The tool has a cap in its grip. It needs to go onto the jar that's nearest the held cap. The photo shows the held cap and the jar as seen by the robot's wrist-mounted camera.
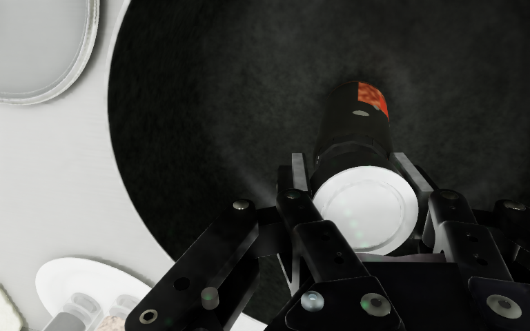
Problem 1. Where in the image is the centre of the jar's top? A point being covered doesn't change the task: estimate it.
(351, 173)
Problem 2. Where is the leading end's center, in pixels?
(353, 196)
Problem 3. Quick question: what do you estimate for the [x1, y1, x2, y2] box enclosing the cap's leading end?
[305, 151, 403, 236]
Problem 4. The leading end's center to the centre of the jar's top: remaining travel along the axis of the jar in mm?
23 mm
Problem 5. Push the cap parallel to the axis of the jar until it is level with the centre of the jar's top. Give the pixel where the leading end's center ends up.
(355, 167)
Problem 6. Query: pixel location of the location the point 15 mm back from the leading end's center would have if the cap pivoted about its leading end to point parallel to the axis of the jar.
(353, 219)
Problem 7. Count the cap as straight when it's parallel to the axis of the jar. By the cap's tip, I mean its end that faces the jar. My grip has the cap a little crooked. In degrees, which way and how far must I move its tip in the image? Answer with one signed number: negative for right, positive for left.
-13°
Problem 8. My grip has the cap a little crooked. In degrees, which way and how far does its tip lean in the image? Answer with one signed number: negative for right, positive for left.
13°
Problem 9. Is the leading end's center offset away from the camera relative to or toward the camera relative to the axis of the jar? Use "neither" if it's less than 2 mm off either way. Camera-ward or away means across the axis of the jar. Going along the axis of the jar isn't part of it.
toward
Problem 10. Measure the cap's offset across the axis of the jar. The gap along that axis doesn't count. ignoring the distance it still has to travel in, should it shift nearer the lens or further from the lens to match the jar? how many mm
further from the lens, 3 mm
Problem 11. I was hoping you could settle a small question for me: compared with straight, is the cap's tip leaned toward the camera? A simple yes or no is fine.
No
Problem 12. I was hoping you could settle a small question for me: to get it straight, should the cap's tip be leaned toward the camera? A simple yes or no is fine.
Yes
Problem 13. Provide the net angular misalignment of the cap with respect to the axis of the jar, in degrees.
15 deg
